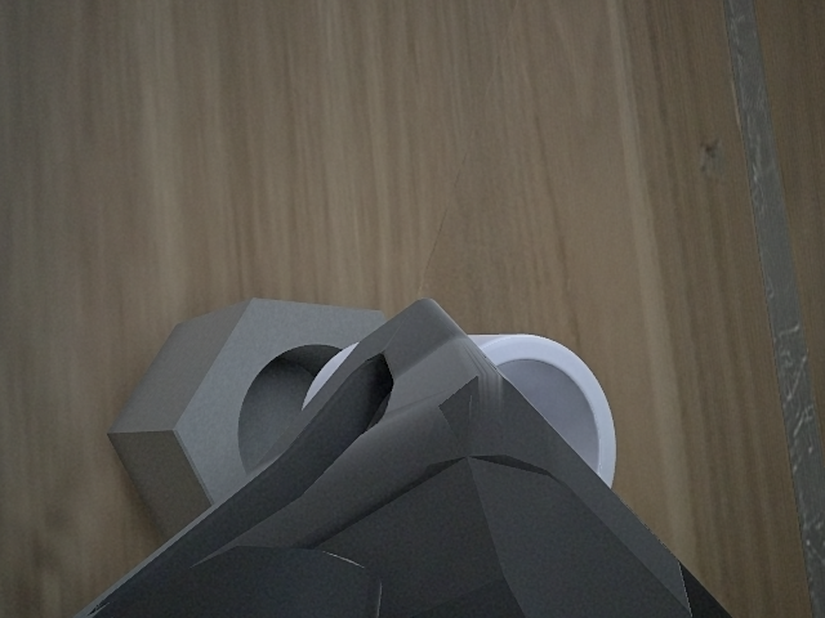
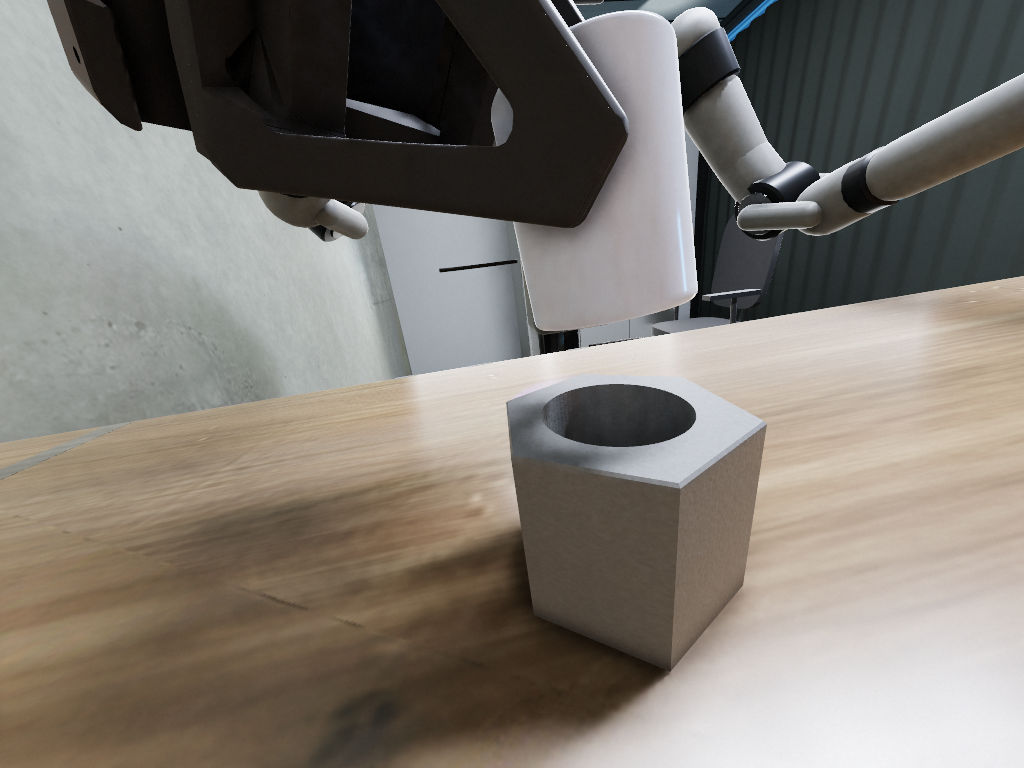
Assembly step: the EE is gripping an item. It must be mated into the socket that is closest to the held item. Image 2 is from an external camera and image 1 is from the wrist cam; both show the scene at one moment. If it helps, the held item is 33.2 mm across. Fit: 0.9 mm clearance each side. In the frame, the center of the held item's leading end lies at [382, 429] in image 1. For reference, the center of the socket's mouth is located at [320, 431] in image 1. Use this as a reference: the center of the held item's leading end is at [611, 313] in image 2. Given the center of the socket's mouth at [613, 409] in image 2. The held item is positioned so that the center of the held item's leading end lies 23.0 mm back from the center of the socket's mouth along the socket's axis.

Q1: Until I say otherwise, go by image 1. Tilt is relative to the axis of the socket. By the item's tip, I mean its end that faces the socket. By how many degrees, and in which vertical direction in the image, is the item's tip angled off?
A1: 6° up
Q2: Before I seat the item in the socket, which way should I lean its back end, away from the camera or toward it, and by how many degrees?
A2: Away from the camera, by 5 degrees.
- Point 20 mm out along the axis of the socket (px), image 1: [372, 429]
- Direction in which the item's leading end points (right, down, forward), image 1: [-0.50, 0.04, 0.87]
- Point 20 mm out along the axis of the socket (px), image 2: [611, 327]
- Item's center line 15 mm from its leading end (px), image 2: [599, 242]
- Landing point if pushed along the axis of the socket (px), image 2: [613, 409]
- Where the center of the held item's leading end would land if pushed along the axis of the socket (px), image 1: [320, 431]
